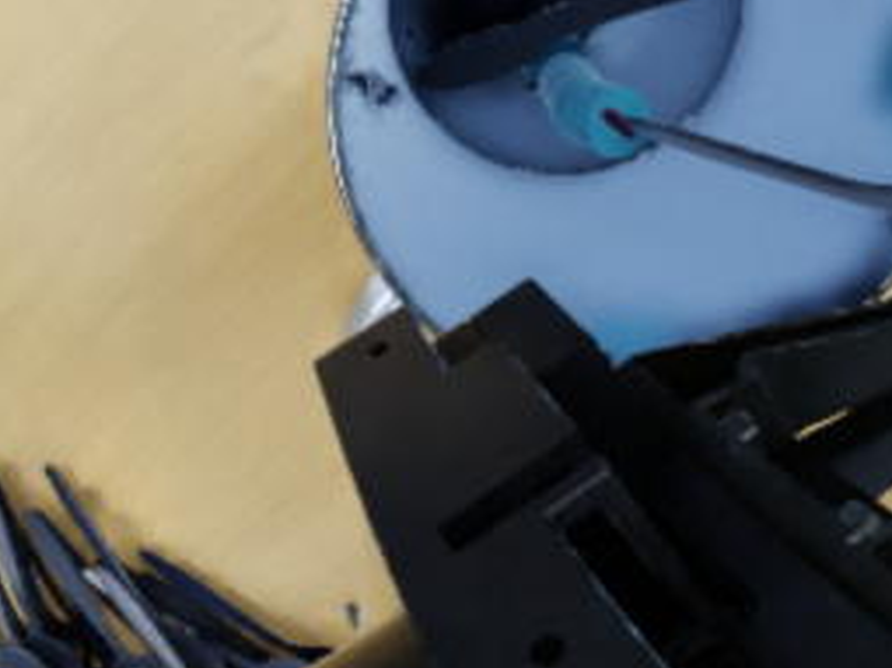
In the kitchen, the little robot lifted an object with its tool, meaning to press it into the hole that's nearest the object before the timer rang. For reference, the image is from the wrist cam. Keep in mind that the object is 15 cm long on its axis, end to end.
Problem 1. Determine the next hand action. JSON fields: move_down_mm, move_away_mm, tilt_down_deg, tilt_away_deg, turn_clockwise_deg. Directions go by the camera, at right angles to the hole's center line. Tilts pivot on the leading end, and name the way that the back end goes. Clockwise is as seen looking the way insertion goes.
{"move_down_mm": 1.0, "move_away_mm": -2.6, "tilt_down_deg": 1, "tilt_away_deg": -1, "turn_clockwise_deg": 0}

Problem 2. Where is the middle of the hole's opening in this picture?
(619, 123)

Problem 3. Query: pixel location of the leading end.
(629, 123)

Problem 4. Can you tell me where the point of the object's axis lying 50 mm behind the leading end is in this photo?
(738, 156)

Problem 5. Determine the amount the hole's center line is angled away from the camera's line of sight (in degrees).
31°

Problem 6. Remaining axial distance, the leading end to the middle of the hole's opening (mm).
0.7 mm

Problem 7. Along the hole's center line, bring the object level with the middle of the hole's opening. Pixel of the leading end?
(628, 122)

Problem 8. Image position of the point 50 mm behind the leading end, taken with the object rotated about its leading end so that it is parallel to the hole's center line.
(734, 159)
